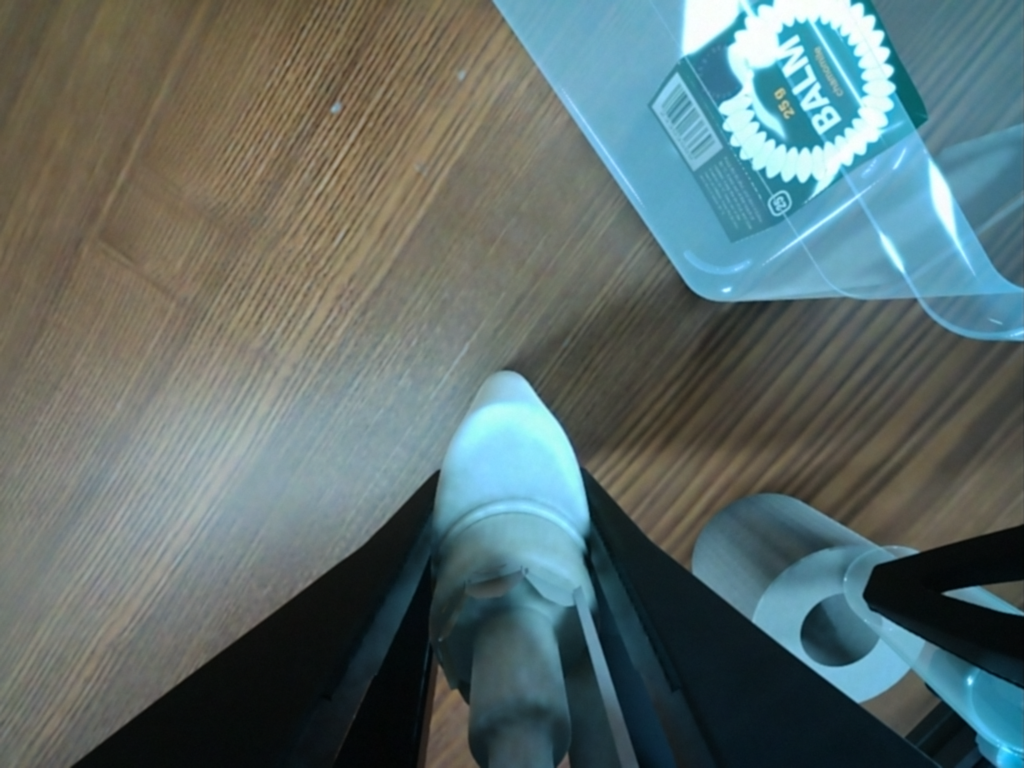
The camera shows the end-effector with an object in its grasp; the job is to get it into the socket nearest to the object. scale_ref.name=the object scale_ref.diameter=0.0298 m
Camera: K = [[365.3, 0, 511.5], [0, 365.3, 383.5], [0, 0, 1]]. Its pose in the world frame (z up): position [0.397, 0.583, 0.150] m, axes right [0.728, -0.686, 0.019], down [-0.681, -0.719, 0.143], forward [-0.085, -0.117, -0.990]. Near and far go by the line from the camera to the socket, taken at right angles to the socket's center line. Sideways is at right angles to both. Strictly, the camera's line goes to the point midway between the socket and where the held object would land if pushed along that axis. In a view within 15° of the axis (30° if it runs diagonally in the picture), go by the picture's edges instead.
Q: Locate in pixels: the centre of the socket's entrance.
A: (841, 630)
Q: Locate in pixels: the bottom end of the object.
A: (894, 588)
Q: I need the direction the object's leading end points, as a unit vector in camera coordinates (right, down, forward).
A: [0.20, -0.08, 0.98]
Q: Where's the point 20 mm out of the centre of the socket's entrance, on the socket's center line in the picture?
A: (899, 682)
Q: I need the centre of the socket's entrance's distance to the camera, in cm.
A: 20.3 cm
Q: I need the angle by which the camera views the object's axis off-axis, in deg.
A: 43
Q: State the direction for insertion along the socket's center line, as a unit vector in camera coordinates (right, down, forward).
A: [-0.02, -0.14, 0.99]
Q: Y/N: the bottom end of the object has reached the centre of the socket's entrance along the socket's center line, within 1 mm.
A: No
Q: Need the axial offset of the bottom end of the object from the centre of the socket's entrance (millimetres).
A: 8.6
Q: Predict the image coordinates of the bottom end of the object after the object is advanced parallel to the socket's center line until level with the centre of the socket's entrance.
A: (869, 571)
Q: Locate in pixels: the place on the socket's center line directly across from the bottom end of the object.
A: (863, 650)
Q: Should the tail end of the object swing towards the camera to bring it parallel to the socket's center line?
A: No
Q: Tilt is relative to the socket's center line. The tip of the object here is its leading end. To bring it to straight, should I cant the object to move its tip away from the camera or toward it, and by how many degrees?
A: Tip toward the camera, 12°
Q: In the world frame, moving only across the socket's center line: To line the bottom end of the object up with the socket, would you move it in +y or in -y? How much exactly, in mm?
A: 12.4 mm -y
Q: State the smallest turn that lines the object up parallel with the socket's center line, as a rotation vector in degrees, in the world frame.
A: [11, 7, 0]
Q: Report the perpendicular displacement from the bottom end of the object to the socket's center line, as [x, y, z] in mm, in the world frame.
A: [-21.4, -12.4, 0.0]
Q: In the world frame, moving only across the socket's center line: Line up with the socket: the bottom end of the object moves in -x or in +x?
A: -x
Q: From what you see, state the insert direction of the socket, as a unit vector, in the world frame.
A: [0.00, 0.00, -1.00]
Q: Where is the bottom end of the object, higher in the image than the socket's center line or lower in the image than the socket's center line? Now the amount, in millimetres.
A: 23.1 mm higher
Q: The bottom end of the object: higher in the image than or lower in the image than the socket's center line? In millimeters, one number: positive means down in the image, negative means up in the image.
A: -23.1
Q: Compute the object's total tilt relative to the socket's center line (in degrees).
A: 13
